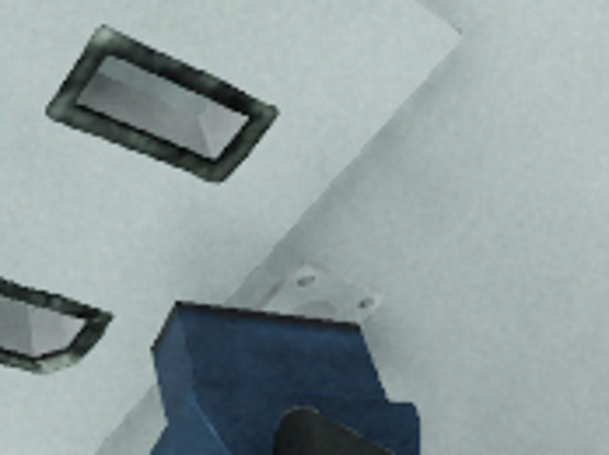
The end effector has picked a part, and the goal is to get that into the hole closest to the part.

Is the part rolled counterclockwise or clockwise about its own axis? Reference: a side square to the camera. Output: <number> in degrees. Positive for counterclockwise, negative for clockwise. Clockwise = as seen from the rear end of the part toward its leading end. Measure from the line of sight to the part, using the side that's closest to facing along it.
-36
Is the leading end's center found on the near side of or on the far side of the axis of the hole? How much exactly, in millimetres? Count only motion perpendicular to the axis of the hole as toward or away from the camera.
3 mm to the far side
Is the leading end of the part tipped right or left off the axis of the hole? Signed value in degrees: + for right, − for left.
1
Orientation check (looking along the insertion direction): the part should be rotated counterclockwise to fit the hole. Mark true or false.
False
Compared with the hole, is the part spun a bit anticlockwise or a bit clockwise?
anticlockwise
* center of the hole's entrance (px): [165, 113]
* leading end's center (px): [257, 335]
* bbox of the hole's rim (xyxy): [71, 52, 255, 166]
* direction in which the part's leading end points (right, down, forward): [-0.26, -0.76, 0.60]
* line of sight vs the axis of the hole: 37 degrees
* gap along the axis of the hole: 31 mm
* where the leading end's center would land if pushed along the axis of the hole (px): [191, 130]
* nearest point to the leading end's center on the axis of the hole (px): [226, 320]
